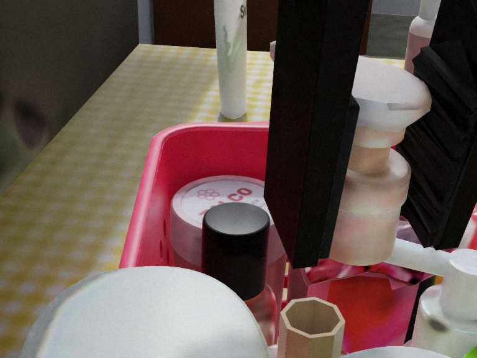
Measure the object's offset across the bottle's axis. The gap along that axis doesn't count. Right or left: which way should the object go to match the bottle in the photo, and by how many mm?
Left, 8.9 mm
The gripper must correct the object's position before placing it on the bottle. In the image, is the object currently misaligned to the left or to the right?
To the right
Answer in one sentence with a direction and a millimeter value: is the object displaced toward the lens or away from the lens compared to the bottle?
It is displaced 4.7 mm toward the lens.
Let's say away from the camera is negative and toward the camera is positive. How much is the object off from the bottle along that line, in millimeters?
+4.7 mm
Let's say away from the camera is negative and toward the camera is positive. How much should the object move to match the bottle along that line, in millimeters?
-4.7 mm
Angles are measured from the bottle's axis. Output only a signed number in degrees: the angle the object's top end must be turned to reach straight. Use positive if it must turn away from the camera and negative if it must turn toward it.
4.6
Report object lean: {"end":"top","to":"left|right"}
{"end":"top","to":"right"}
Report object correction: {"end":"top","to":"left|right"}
{"end":"top","to":"left"}
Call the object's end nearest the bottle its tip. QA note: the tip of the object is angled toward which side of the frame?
Left
